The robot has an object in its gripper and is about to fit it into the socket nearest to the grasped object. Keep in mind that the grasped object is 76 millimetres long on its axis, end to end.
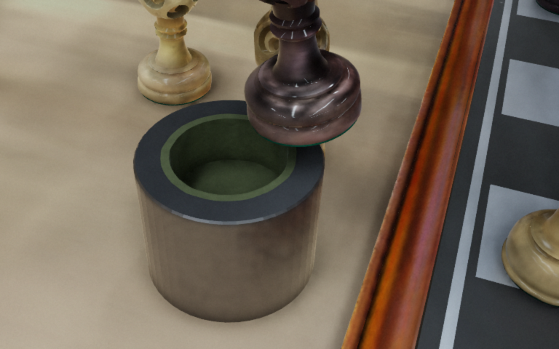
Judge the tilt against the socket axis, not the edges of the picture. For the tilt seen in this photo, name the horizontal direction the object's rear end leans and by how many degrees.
Left, 8°
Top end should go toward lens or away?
away
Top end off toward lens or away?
toward
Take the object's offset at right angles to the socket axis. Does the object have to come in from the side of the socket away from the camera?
Yes
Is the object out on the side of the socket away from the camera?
Yes
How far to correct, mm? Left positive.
20.1 mm
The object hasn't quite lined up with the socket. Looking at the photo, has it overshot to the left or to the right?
It has overshot to the right.
